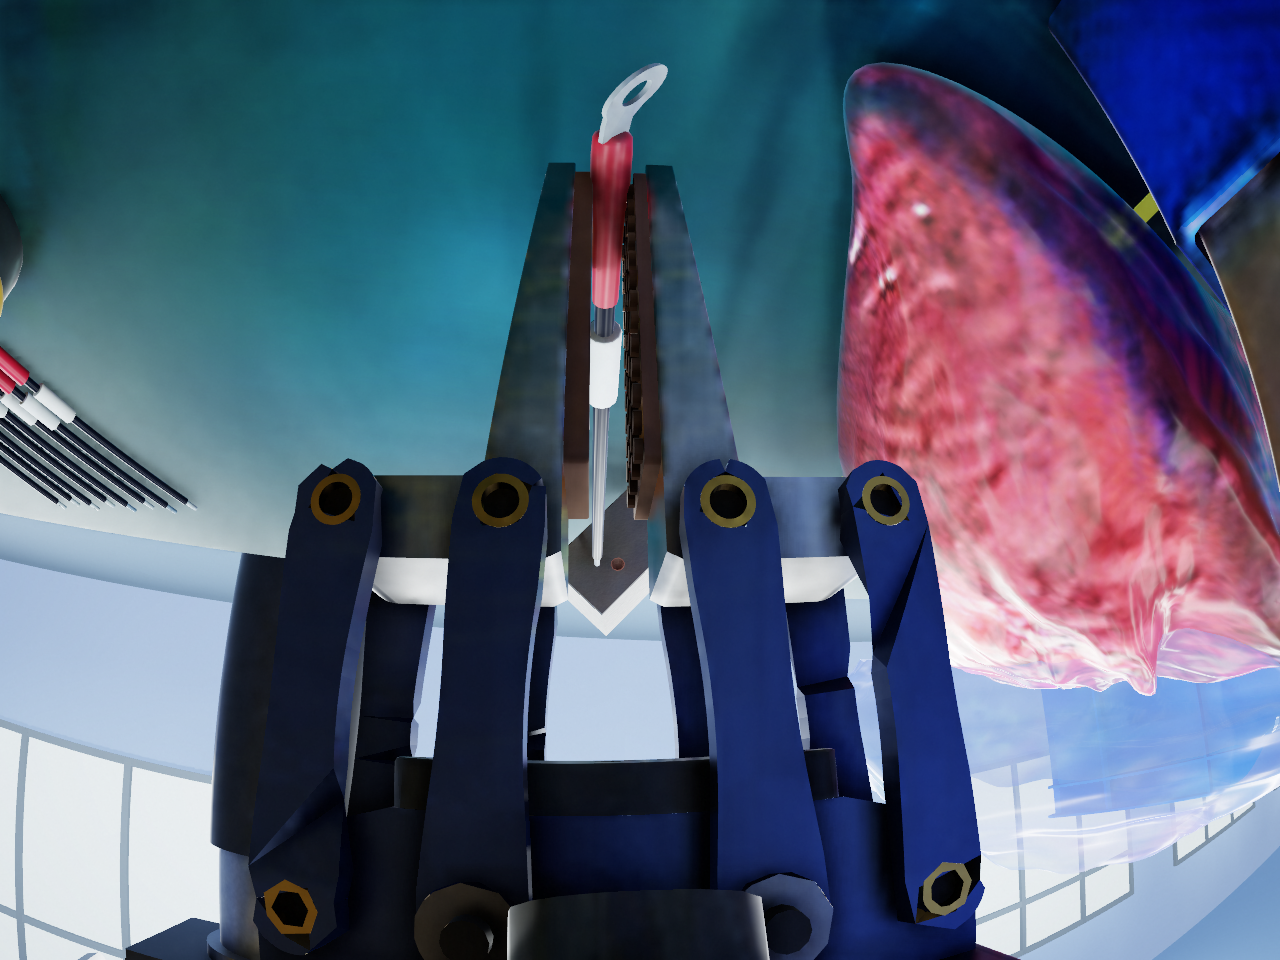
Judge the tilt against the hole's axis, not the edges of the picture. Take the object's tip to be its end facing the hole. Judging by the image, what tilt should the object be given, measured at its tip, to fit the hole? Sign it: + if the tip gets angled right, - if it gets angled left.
4°
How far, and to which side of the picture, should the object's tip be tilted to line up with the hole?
4° to the right
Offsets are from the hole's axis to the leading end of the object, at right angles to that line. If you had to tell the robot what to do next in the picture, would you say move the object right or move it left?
I'd say move it right.
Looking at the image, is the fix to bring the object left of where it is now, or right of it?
The fix is to bring it right.
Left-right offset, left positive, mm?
8 mm
